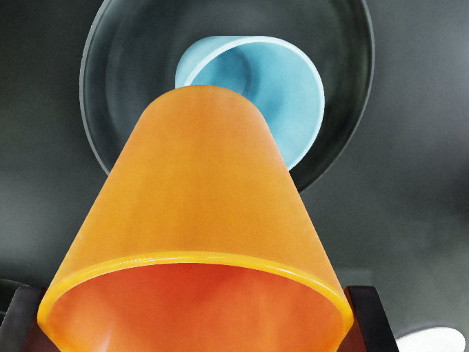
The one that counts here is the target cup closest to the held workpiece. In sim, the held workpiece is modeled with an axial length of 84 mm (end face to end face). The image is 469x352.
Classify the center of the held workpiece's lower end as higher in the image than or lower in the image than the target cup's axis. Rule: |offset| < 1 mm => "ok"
Higher
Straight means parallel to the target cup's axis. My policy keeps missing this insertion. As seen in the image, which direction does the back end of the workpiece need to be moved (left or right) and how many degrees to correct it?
Right, 12 degrees
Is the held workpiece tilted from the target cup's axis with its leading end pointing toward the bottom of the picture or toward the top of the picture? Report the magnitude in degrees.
13° up
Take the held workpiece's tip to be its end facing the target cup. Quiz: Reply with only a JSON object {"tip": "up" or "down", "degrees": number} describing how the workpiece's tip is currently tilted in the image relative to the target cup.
{"tip": "up", "degrees": 13}
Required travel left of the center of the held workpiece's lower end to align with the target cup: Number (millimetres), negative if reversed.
-31.4
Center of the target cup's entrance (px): (252, 121)
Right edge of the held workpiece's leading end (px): (267, 146)
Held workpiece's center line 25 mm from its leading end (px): (201, 185)
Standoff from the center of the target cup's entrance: 29.3 mm
